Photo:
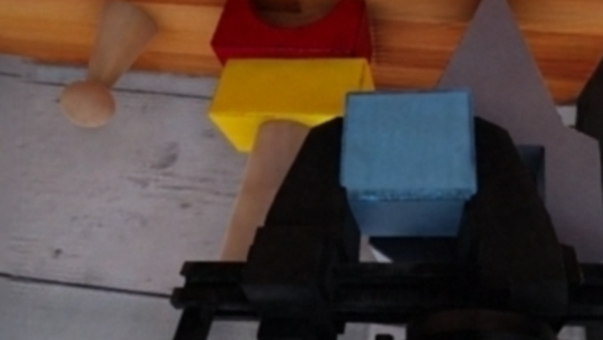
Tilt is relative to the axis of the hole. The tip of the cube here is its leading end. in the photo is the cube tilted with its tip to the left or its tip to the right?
left

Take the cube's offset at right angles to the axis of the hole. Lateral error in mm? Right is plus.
-21.0 mm

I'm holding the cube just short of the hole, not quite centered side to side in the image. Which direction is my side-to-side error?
Leftward.

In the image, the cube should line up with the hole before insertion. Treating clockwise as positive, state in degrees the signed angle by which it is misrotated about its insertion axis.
-6°

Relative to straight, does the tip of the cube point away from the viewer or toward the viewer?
away
